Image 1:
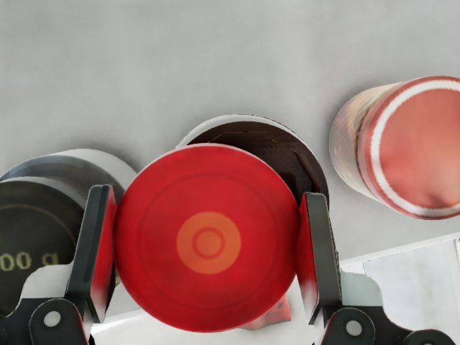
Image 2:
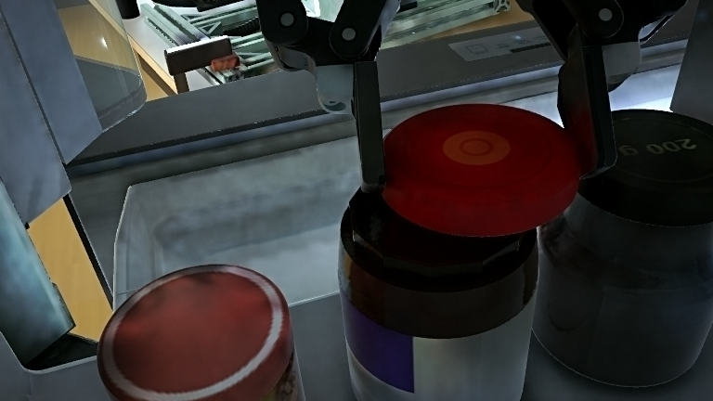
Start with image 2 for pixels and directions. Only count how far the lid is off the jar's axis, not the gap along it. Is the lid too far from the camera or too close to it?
Too far from the camera, by 10 mm.
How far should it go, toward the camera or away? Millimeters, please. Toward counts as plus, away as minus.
+10 mm
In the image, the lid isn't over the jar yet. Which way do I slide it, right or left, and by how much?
Left, 12 mm
